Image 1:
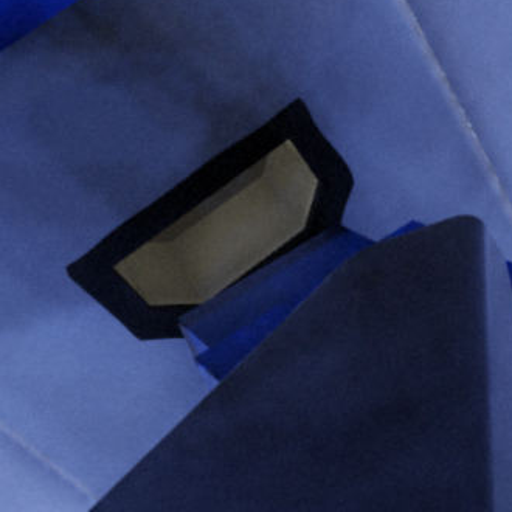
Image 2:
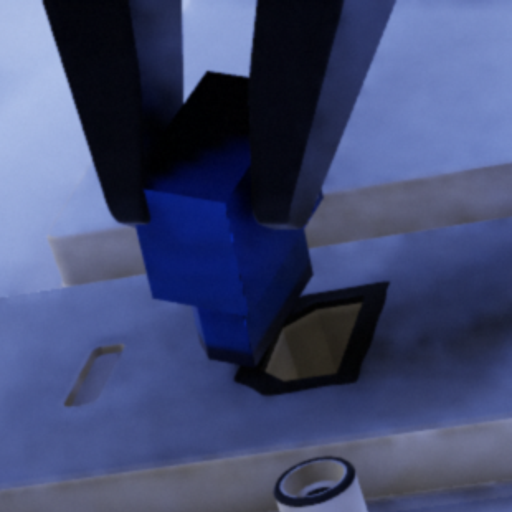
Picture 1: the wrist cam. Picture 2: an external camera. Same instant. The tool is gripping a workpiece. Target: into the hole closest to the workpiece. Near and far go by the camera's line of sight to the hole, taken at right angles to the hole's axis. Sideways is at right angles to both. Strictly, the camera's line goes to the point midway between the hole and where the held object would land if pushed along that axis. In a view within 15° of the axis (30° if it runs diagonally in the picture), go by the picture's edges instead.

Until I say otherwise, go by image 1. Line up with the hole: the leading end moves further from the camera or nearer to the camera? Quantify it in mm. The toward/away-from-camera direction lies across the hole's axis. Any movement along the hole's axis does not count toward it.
6.3 mm nearer
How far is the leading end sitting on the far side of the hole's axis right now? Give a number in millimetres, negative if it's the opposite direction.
6.3
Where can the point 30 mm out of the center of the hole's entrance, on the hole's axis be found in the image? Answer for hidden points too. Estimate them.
(378, 469)
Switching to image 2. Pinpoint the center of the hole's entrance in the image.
(313, 338)
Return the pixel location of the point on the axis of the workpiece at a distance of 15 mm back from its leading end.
(233, 216)
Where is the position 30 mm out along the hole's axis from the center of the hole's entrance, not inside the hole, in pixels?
(241, 107)
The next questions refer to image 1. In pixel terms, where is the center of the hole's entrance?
(227, 237)
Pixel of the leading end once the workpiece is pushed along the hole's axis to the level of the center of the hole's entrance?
(259, 280)
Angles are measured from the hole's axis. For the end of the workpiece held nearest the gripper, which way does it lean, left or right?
right
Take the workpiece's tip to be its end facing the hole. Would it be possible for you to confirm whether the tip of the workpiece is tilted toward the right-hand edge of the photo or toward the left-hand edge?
It is tilted toward the left-hand edge.
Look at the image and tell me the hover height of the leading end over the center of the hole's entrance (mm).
4.0
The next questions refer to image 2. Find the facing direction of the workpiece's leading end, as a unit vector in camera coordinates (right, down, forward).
[0.09, 0.73, 0.68]
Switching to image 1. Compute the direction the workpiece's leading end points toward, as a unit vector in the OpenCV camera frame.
[-0.58, -0.18, 0.79]
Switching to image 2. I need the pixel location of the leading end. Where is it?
(254, 314)
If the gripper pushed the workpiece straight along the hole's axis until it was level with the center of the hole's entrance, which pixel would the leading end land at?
(263, 344)
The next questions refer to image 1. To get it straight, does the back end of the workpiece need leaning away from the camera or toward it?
Away from the camera
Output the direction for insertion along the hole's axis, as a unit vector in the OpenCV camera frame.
[-0.49, -0.44, 0.76]
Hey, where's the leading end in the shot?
(275, 305)
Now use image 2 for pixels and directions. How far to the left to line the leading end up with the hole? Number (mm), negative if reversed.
-5.8
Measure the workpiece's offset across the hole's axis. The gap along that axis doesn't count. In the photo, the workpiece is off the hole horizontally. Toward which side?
The left side
